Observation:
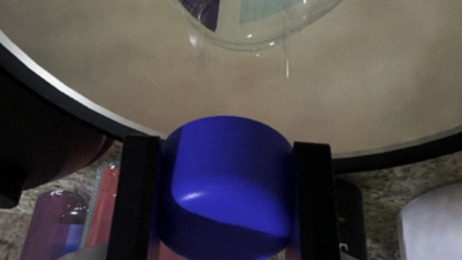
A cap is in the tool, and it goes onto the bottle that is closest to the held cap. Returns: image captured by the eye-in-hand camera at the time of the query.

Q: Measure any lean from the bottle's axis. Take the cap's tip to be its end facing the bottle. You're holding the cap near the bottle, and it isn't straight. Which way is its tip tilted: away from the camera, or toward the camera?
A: away

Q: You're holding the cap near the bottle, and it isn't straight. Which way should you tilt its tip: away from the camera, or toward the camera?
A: toward

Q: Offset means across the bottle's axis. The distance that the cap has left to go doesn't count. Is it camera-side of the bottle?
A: Yes.

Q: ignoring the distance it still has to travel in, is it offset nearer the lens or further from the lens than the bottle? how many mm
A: nearer the lens, 1.9 mm

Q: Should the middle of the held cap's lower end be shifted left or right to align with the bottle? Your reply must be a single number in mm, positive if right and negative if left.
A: 1.7

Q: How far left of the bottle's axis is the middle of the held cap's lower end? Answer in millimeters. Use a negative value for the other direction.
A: 1.7

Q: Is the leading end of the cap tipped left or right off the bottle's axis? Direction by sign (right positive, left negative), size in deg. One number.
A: -1

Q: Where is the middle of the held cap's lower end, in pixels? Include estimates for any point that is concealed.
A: (227, 163)

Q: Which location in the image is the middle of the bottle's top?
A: (241, 68)

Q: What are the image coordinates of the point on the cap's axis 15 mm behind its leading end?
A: (224, 217)

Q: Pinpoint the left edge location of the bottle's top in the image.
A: (193, 64)

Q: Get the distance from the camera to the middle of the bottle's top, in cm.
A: 14.9 cm

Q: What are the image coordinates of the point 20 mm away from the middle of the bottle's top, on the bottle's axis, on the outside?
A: (237, 128)

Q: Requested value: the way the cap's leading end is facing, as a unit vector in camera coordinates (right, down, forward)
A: [0.06, -0.73, 0.68]

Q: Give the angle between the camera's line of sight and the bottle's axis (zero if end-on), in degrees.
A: 47

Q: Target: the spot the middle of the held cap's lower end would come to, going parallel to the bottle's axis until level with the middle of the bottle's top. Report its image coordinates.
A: (235, 62)

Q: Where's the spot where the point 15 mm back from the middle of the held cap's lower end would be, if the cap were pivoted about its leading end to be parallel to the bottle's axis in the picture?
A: (223, 221)
